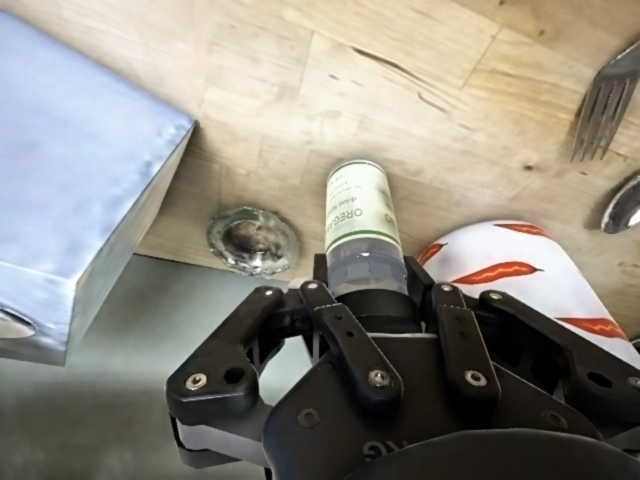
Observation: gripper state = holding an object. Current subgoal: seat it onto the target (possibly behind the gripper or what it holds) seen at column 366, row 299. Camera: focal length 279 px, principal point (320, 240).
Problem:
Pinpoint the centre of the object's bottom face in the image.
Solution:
(369, 313)
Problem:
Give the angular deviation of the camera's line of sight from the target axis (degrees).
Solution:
60 deg
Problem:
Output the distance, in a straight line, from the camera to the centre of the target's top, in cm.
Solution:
15.7 cm
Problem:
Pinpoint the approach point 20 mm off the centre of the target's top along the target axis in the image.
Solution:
(370, 334)
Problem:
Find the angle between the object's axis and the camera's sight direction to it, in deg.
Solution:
64 deg
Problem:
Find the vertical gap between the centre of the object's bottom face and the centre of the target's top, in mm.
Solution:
6.7 mm
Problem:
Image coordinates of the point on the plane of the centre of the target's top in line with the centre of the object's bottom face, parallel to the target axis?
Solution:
(367, 302)
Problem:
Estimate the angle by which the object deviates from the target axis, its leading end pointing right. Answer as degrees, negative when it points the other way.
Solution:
-1
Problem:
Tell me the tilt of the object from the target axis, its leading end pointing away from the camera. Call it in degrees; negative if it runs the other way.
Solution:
-1
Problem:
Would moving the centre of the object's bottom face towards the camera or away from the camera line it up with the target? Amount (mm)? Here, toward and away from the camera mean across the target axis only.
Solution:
Towards, 3.5 mm
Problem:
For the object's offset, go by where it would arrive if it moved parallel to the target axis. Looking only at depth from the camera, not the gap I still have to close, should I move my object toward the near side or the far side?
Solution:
Toward the near side.
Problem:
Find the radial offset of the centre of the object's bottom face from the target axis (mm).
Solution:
3.5 mm
